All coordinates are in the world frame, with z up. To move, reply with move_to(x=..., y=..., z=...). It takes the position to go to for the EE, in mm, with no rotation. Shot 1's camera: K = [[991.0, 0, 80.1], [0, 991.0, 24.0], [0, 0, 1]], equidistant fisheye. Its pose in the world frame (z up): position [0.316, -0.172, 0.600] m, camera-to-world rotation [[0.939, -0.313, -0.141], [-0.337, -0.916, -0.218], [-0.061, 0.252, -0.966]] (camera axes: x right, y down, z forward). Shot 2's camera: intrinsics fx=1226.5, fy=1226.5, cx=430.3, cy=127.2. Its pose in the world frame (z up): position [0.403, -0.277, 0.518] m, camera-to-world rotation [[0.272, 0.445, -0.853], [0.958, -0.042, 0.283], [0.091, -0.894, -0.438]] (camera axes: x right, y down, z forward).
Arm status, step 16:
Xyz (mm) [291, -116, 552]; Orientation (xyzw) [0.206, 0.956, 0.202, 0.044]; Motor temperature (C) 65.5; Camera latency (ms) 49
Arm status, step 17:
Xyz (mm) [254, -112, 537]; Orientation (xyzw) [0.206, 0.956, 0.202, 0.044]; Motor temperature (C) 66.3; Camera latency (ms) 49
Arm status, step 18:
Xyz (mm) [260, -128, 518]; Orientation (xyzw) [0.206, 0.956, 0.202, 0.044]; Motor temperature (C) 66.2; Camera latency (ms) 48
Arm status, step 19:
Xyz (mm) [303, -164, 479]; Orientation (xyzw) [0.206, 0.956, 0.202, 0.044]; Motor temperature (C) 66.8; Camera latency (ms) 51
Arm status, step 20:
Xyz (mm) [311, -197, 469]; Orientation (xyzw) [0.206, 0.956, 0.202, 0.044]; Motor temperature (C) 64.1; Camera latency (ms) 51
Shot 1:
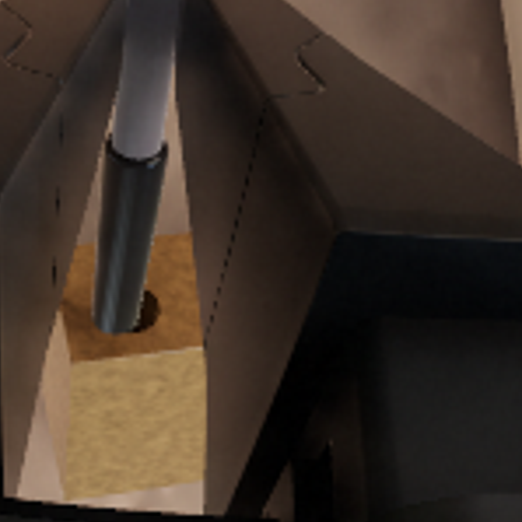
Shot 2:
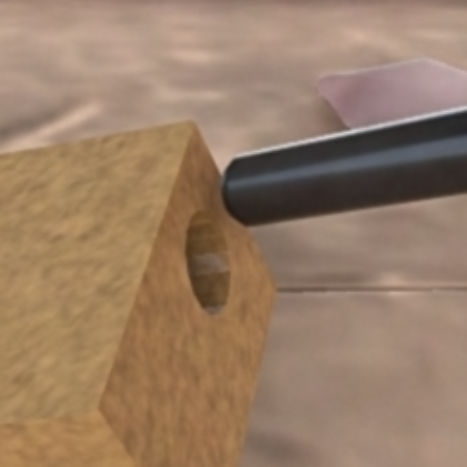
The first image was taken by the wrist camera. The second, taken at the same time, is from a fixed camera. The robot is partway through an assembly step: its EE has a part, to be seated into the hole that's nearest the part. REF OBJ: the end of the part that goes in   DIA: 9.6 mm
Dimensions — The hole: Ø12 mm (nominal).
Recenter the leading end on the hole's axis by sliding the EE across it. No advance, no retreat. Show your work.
Now at [311, -197, 469]
Move by [3, 1, -6]
x: 311 + 3 = 314
y: -197 + 1 = -196
z: 469 - 6 = 463
Answer: move_to(x=314, y=-196, z=463)
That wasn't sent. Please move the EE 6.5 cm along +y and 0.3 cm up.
move_to(x=311, y=-132, z=472)
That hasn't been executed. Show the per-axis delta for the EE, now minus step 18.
[51, -69, -49]
